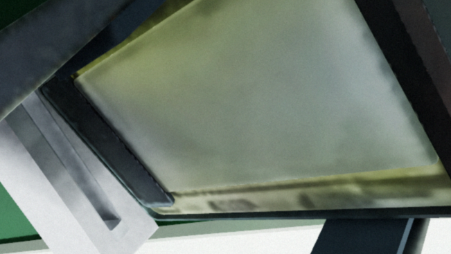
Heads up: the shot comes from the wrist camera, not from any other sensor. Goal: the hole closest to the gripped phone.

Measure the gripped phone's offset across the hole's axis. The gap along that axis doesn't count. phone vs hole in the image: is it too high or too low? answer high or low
low
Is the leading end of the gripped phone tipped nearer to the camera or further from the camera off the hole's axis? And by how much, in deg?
0°
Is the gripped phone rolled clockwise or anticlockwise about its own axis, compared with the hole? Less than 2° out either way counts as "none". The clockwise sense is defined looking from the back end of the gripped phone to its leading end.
Anticlockwise
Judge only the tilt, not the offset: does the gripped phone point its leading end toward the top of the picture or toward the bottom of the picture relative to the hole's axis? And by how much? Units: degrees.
Up, 2°
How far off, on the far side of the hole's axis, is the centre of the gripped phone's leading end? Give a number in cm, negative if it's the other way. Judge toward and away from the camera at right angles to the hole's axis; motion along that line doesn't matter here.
0.11
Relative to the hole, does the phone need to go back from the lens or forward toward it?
Forward toward the lens, 1.1 mm.
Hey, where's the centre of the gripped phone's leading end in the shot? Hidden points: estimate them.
(102, 152)
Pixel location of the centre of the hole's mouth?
(71, 160)
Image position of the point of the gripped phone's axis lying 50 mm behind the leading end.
(184, 129)
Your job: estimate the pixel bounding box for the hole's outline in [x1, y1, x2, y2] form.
[15, 86, 122, 231]
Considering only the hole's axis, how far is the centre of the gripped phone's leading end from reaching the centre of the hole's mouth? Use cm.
2.67 cm
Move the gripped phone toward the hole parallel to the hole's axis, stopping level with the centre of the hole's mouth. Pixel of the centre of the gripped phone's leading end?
(74, 162)
